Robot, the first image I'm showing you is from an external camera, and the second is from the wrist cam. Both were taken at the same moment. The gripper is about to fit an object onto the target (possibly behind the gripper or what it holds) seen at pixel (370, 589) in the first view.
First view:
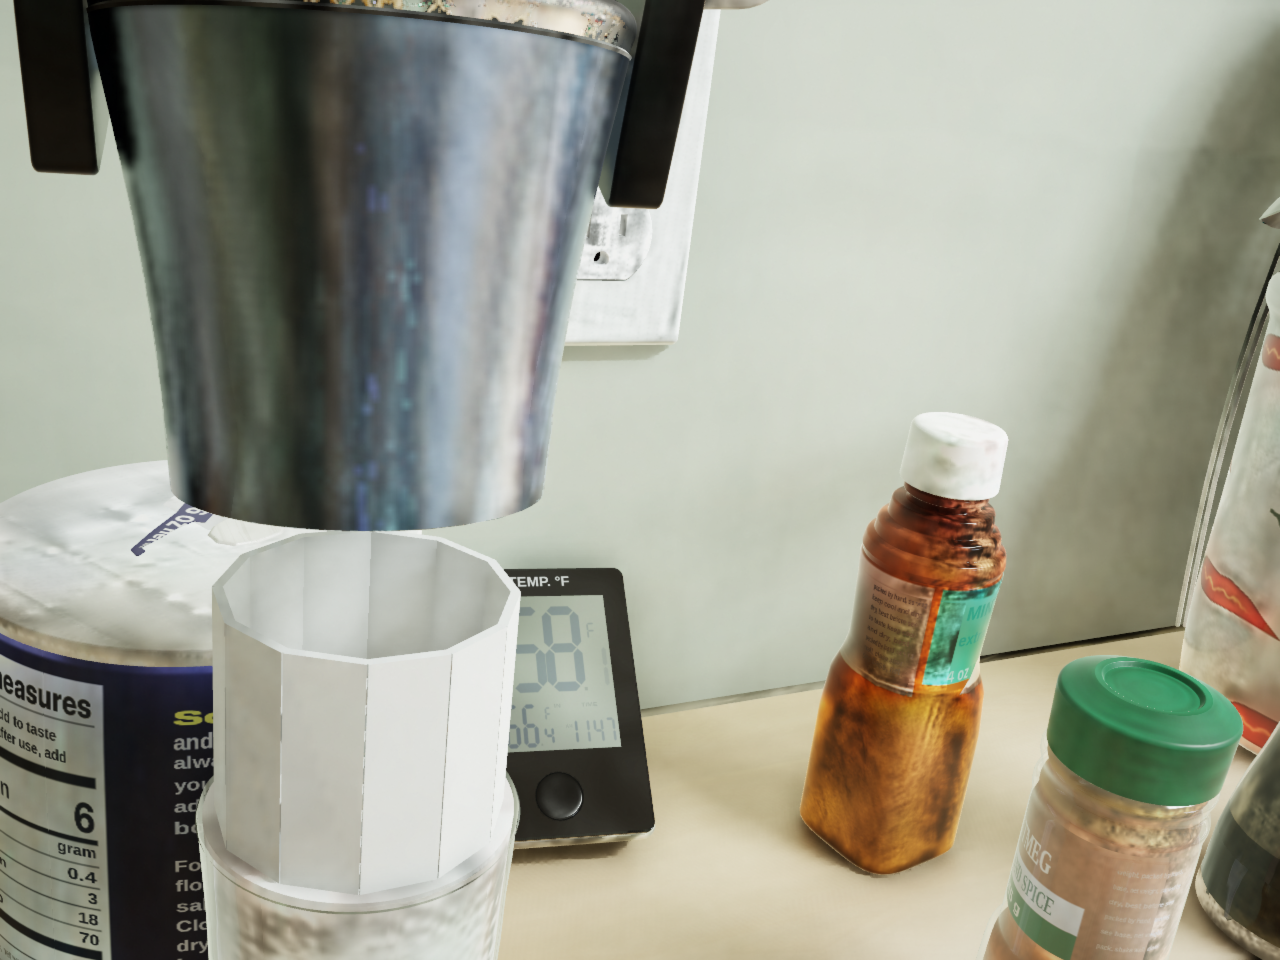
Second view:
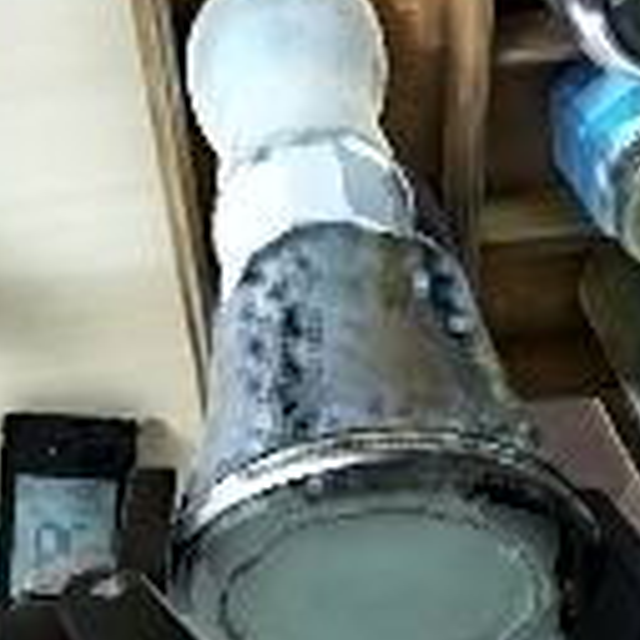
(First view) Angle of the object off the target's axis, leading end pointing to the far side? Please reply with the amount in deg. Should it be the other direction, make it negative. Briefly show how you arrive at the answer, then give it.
If it were straight, the object would be seen about 68° from end-on
It's seen about 77° from end-on
Its tail end leans 77 - 68 = 9° to the far side, so its leading end points to the near side
Answer: -9
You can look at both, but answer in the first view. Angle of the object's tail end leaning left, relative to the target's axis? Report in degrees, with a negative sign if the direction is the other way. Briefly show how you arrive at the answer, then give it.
Leading end at (362, 484)
50 mm back along its center line: (368, 86)
If it were straight, that would be at (376, 88)
The difference has a component of 8.1 px left
At about 8.57 px/mm, that's 8.1 / 8.57 = 0.9 mm
Its tail end leans asin(0.9 / 50) = 1° that way, so its leading end points right
Answer: 1
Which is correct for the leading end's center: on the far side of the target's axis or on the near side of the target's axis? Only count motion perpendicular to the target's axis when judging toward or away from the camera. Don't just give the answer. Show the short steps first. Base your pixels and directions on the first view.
The first view: leading end at (362, 484), target at (370, 589)
The second view: leading end at (345, 334), target at (324, 307)
Let g be the gap along the axis, d the offset away from the first view's camera, and s the offset to the right in the first view
s ≈ -1.5 mm
In the first view it looks 13.6 mm out along the axis: 0.89 g + 0.45 d = 13.6
In the second view it looks 5.7 mm out along the axis: 0.51 g + 0.8 d - 0.31 s = 5.7
Solving: g = 17.7 mm, d = -4.7 mm
Answer: near side
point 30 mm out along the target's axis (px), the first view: (377, 383)
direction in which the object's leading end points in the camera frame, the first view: [-0.06, 0.97, 0.22]
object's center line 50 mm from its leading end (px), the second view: (369, 545)
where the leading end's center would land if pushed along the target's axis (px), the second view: (336, 289)
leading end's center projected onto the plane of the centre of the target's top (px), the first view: (358, 604)
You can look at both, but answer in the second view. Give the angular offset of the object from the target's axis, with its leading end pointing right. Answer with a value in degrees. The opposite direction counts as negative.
2
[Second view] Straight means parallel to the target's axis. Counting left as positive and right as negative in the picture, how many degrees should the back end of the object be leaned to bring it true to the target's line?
-2°
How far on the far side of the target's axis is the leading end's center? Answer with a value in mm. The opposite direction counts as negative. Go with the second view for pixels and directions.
-3.7
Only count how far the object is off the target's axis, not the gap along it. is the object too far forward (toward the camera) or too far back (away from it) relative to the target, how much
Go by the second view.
too far forward, 3.7 mm
